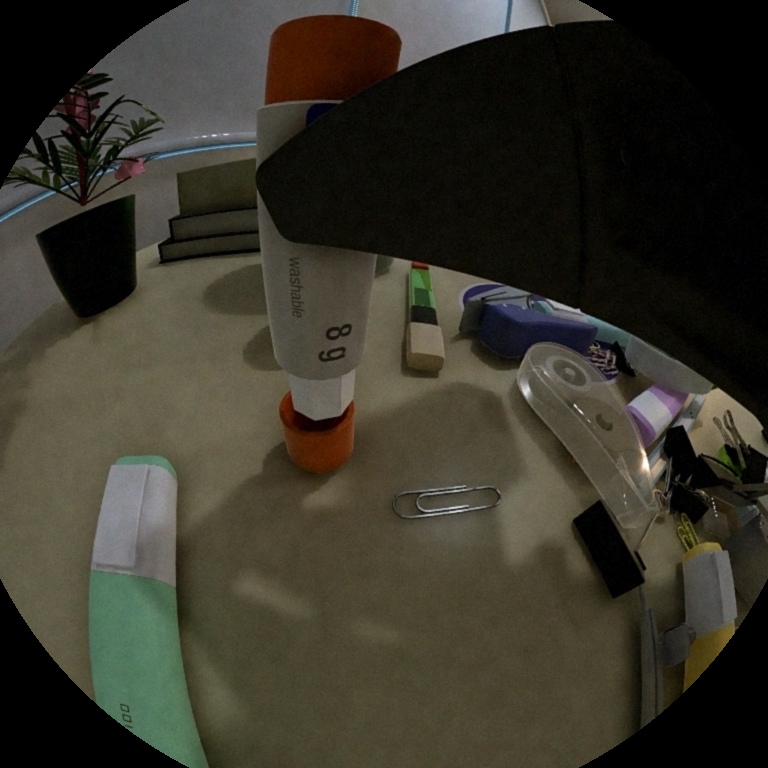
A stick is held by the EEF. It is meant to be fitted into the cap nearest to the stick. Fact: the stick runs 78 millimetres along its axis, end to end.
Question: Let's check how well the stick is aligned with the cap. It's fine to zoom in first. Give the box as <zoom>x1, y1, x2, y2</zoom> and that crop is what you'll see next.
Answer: <zoom>150, 190, 470, 510</zoom>
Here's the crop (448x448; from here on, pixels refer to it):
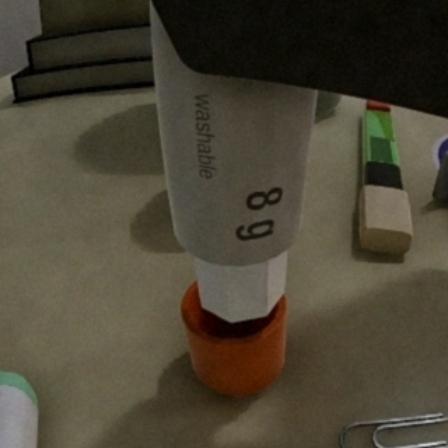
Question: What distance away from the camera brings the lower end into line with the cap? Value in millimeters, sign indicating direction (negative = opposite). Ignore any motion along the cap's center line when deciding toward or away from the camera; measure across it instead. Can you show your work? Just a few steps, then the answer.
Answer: Lower end at [240, 286], cap at [233, 303]
Gap along the axis ≈ 5.7 mm
Pushed straight in, it lands at [241, 306]
Its miss has a component of 4.1 px nearer to the camera
Scale that way ≈ 3.65 px/mm
Offset = 4.1 / 3.65 = 1.1 mm
So: 1.1
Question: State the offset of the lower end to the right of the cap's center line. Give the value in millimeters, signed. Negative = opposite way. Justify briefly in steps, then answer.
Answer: Lower end at [240, 286], cap at [233, 303]
Gap along the axis ≈ 5.7 mm
Pushed straight in, it lands at [241, 306]
Its miss has a component of 7.7 px to the right
Scale that way ≈ 5.0 px/mm
Offset = 7.7 / 5.0 = 1.5 mm
So: 1.5
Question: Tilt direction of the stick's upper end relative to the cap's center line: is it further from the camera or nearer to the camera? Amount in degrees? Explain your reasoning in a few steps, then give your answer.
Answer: If it were straight, the stick would be seen about 46° from end-on
It's seen about 40° from end-on
Its upper end leans 46 - 40 = 6° nearer to the camera, so its lower end points further from the camera
So: 6 deg nearer
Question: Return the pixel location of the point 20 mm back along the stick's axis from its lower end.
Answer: [237, 202]
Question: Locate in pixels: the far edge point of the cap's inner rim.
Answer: [231, 272]
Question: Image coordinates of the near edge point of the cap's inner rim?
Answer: [235, 339]
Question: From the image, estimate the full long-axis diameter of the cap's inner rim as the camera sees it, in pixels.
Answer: 91
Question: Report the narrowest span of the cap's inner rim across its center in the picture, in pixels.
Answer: 67
